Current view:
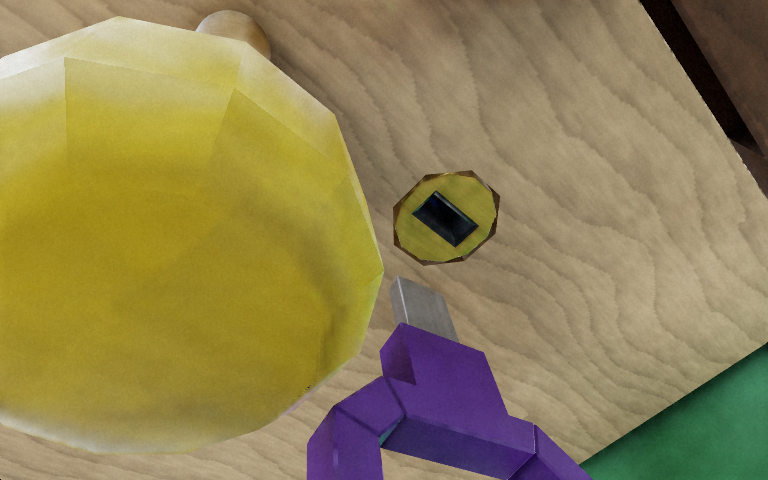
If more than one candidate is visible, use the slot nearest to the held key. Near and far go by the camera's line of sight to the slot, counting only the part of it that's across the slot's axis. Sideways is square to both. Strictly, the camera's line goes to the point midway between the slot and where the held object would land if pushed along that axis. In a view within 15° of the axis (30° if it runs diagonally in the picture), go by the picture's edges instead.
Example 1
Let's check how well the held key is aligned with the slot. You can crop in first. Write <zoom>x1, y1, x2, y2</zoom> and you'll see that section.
<zoom>170, 120, 530, 480</zoom>
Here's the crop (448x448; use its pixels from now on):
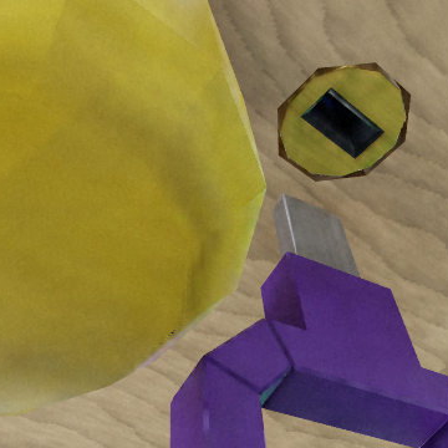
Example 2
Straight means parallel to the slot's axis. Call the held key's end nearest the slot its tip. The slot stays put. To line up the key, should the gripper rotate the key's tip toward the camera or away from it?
Rotate the tip 4° toward the camera.
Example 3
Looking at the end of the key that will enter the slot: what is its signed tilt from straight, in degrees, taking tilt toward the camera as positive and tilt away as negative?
-4°
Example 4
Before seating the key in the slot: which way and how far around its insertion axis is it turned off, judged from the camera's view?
counterclockwise 15°
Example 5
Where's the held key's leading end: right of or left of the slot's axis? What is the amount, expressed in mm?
Left, 9.1 mm
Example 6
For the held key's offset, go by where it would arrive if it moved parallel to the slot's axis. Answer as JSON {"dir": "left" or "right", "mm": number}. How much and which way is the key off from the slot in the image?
{"dir": "left", "mm": 9.1}
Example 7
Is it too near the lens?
No
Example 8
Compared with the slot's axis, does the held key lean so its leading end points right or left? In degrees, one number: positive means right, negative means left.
2
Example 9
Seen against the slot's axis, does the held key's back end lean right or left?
Left
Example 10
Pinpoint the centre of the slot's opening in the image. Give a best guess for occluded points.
(342, 125)
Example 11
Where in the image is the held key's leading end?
(303, 205)
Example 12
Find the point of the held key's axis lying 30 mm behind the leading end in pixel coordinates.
(358, 402)
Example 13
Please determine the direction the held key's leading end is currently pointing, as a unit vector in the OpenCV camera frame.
[-0.12, -0.53, 0.84]
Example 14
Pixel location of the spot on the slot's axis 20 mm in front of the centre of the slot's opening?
(388, 217)
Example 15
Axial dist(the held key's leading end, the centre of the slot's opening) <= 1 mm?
No
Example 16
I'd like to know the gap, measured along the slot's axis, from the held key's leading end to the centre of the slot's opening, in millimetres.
10.7 mm
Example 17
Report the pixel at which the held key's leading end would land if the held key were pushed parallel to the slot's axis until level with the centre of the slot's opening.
(287, 158)
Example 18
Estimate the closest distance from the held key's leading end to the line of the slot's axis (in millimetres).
9.3 mm
